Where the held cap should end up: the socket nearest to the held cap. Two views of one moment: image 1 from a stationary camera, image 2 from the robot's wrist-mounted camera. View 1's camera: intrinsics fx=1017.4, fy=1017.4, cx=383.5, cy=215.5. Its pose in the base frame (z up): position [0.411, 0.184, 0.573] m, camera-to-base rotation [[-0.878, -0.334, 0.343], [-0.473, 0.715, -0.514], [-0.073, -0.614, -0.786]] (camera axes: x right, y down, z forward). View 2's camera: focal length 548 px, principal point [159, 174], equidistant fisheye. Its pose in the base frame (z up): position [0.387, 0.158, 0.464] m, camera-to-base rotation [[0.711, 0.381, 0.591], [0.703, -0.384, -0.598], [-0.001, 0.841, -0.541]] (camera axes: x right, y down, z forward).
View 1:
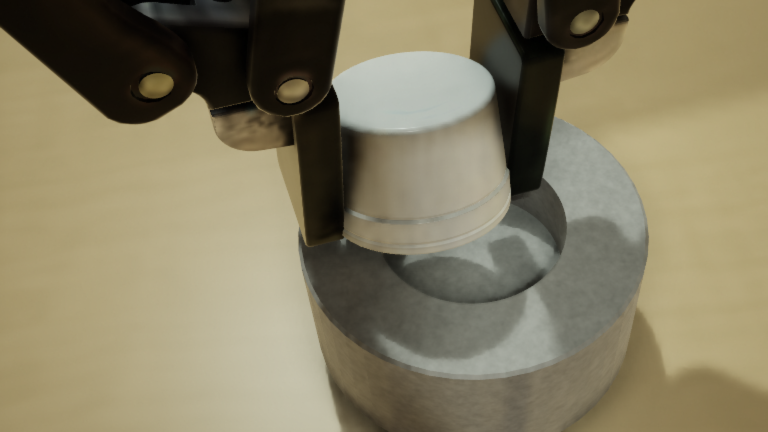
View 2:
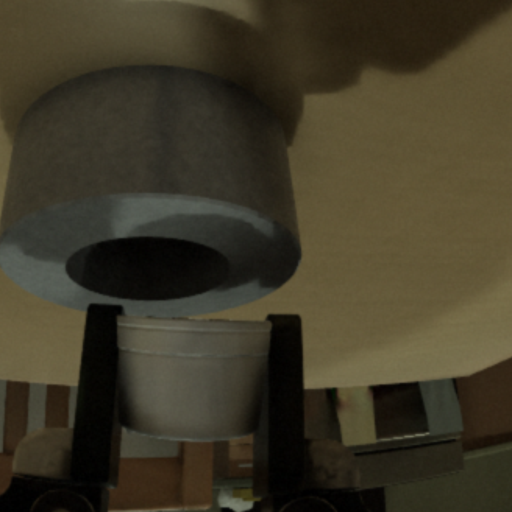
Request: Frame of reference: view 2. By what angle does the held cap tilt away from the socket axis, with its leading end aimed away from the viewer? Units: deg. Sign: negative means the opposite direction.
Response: -18

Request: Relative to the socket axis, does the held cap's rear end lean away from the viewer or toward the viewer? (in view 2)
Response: Away

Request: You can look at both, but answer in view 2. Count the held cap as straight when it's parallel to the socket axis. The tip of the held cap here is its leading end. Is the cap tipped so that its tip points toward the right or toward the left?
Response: Its tip points toward the right.

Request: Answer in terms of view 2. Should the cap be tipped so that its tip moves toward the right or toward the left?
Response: Its tip should move toward the left.
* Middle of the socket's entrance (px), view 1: [470, 223]
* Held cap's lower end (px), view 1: [419, 202]
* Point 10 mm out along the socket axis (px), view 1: [470, 190]
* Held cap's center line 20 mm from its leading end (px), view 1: [409, 103]
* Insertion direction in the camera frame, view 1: [0.07, 0.61, 0.79]
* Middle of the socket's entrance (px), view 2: [148, 273]
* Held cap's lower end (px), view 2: [194, 318]
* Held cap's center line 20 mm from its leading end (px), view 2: [189, 411]
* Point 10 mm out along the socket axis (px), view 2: [148, 316]
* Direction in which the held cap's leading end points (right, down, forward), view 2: [0.05, -0.97, 0.25]
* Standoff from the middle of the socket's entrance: 10.4 mm
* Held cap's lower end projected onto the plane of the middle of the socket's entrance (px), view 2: [192, 273]
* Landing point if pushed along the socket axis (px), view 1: [422, 236]
